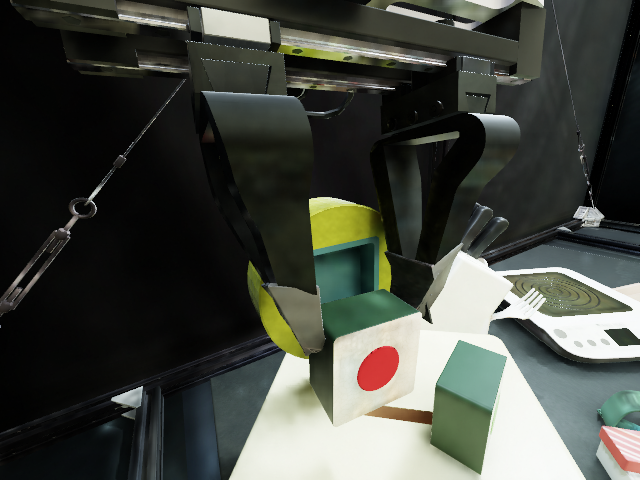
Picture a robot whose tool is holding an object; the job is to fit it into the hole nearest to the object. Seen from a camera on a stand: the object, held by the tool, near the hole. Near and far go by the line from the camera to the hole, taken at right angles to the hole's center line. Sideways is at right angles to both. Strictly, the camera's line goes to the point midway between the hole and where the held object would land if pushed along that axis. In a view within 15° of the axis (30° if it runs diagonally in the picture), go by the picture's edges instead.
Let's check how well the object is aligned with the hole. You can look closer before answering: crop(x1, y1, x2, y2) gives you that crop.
crop(210, 180, 450, 420)
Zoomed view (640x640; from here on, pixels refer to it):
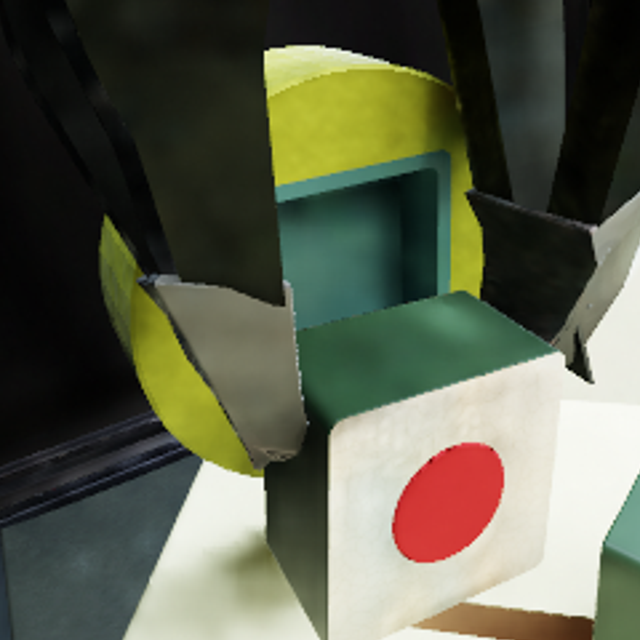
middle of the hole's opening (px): [351, 285]
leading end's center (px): [368, 414]
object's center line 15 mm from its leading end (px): [423, 473]
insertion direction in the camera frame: [-0.43, -0.26, 0.86]
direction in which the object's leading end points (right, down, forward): [-0.43, -0.25, 0.87]
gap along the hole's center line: 22 mm
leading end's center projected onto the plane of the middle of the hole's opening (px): [307, 348]
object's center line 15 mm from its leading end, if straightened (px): [423, 474]
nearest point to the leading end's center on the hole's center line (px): [419, 340]
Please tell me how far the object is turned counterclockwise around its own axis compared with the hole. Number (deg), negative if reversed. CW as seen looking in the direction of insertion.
-3.2
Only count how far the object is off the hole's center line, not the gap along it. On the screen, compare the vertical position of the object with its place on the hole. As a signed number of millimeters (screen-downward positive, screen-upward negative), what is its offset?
+14 mm
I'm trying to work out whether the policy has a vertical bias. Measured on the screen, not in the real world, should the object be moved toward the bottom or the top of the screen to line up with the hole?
Top
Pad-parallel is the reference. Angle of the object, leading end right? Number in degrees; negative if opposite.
0.7
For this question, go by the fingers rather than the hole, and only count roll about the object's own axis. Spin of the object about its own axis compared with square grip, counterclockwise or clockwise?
clockwise
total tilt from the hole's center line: 0.5°
